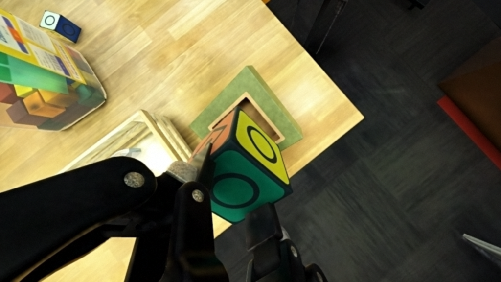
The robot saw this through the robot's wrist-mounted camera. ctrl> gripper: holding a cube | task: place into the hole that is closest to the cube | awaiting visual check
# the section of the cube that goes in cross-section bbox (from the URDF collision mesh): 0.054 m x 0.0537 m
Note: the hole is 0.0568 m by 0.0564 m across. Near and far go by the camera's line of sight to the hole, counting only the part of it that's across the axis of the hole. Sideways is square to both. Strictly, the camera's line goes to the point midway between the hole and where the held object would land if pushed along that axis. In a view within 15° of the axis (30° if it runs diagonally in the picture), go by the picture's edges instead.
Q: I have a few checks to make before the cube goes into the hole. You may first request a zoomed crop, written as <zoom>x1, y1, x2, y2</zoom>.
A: <zoom>180, 40, 330, 190</zoom>
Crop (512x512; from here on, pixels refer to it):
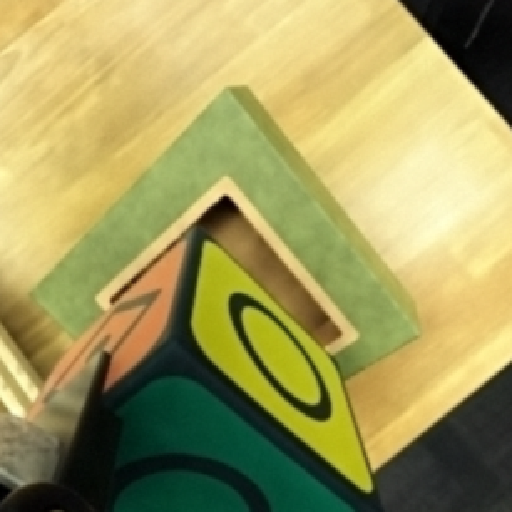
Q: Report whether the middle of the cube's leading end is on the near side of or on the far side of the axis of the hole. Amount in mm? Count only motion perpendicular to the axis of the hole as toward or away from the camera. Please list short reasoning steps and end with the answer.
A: Leading end at [200, 358], hole at [221, 317]
Gap along the axis ≈ 31.9 mm
Pushed straight in, it lands at [228, 312]
Its miss has a component of 7.9 px to the near side
Scale that way ≈ 2.71 px/mm
Offset = 7.9 / 2.71 = 2.9 mm
Answer: 2.9 mm to the near side
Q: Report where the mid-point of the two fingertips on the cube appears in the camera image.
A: [184, 459]
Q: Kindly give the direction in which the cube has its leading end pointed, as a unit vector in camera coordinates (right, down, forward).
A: [-0.01, -0.51, 0.86]
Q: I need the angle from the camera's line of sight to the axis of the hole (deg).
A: 28
